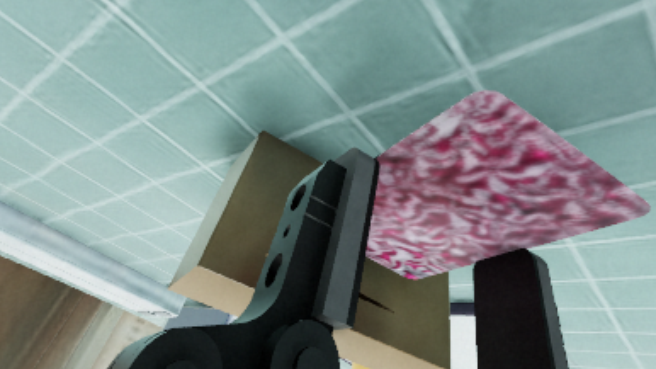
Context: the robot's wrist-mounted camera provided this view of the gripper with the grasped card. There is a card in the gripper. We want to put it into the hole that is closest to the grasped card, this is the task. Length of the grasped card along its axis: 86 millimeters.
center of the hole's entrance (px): [334, 283]
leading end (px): [352, 250]
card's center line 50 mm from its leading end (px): [453, 206]
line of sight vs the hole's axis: 33.2°
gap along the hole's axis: 14 mm
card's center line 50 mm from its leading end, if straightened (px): [452, 205]

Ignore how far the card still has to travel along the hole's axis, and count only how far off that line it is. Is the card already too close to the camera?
No

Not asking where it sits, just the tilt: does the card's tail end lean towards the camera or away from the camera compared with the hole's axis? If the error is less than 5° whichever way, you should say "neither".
neither

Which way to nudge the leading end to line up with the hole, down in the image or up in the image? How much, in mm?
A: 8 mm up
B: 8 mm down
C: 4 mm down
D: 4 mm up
B

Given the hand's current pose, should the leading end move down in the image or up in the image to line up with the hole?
down
